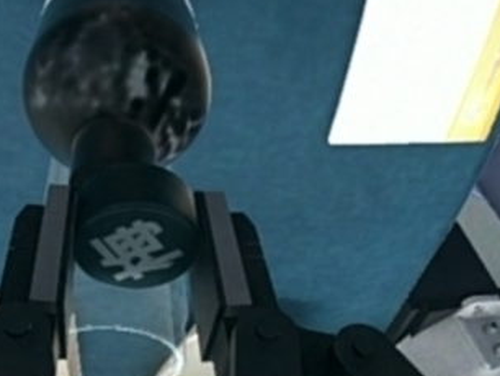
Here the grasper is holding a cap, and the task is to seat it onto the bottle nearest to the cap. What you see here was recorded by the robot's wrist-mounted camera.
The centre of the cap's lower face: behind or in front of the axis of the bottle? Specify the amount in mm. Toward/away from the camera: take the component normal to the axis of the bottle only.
in front, 2 mm
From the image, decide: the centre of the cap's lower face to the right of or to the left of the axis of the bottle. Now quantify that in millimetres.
right, 5 mm
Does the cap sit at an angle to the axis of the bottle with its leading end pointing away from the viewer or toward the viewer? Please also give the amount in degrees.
away, 2°
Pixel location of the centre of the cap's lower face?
(134, 208)
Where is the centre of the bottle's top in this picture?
(113, 191)
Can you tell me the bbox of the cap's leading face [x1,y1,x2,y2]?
[74, 162, 194, 248]
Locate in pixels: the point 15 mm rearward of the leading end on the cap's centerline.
(136, 252)
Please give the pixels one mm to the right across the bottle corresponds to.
3.8
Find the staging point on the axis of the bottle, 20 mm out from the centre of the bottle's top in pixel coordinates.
(112, 247)
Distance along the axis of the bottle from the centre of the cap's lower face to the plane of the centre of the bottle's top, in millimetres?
9 mm
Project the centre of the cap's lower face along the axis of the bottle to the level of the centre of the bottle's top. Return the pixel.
(133, 186)
